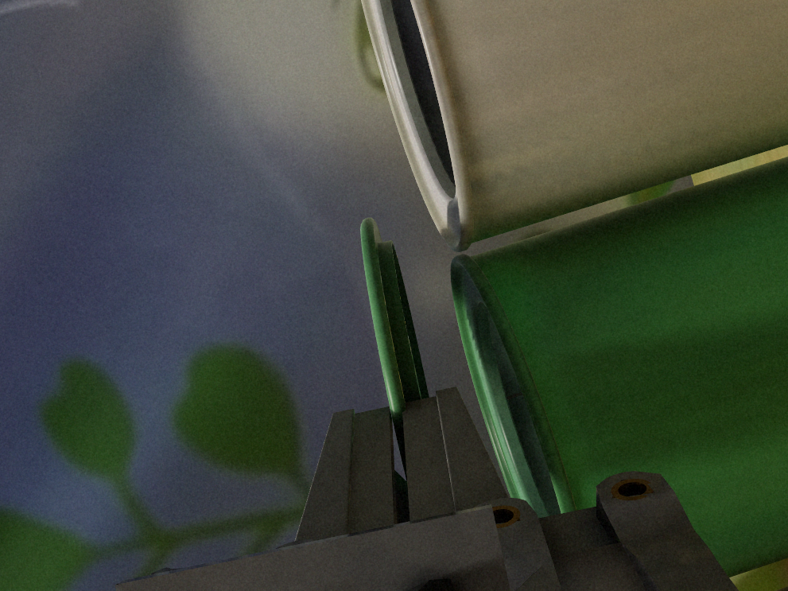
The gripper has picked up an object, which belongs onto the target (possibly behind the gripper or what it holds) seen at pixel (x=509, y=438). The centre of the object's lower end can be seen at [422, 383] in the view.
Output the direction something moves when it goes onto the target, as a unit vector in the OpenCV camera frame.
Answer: [0.95, -0.30, 0.05]
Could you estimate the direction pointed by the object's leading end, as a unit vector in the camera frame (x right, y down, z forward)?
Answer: [0.98, -0.21, -0.04]
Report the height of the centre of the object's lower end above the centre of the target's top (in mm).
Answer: 18.8 mm
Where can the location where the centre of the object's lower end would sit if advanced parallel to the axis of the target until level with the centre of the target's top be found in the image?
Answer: [493, 361]
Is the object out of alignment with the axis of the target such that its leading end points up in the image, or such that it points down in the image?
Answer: down
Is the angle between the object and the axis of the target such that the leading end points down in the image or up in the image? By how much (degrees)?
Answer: down, 5.9°
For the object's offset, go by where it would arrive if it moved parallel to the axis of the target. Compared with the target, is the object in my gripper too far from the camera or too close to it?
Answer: It's too close to the camera.
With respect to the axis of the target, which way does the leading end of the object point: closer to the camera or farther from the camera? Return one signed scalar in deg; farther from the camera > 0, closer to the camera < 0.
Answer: -4.1
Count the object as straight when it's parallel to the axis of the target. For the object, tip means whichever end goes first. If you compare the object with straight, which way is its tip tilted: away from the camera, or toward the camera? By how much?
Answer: Toward the camera, 4.1 degrees
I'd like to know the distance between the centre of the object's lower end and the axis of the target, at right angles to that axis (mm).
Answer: 27.5 mm
